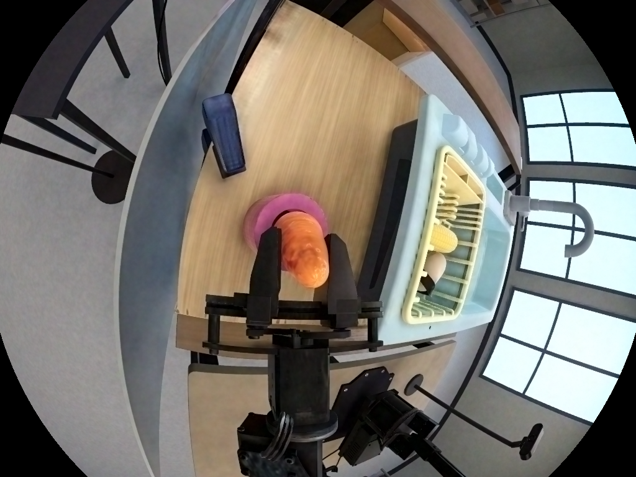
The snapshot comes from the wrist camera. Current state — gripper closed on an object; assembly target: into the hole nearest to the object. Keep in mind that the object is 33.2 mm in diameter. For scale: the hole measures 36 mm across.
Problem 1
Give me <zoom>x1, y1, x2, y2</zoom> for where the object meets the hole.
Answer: <zoom>220, 160, 420, 360</zoom>
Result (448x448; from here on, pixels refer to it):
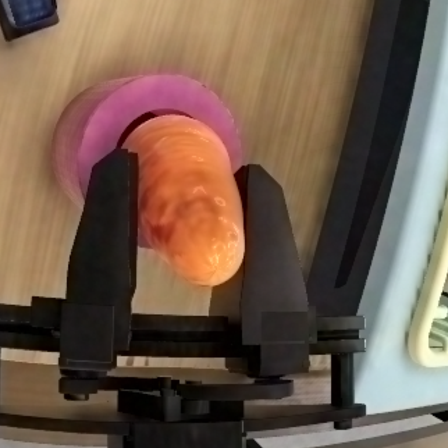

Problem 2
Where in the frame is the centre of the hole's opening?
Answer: (165, 162)

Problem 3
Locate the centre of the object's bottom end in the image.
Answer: (169, 165)

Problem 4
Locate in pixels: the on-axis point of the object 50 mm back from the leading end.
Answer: (206, 248)

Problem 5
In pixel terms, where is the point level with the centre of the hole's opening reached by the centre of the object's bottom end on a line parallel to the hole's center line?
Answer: (149, 159)

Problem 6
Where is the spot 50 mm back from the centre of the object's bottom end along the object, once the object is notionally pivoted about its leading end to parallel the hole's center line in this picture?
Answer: (260, 191)

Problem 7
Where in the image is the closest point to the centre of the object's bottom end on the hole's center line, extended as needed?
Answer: (186, 168)

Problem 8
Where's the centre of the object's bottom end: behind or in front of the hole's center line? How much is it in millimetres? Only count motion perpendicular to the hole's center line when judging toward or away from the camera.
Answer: In front, 5.6 mm

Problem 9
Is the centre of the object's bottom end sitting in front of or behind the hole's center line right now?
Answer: In front

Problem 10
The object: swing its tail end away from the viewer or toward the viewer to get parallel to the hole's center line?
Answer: Away

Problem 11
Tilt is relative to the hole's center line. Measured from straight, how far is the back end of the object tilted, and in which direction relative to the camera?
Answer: 9°, toward the camera

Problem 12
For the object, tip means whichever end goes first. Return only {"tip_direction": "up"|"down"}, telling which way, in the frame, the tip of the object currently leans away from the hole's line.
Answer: {"tip_direction": "up"}

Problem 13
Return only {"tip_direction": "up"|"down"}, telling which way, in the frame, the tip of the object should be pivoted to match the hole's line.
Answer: {"tip_direction": "down"}
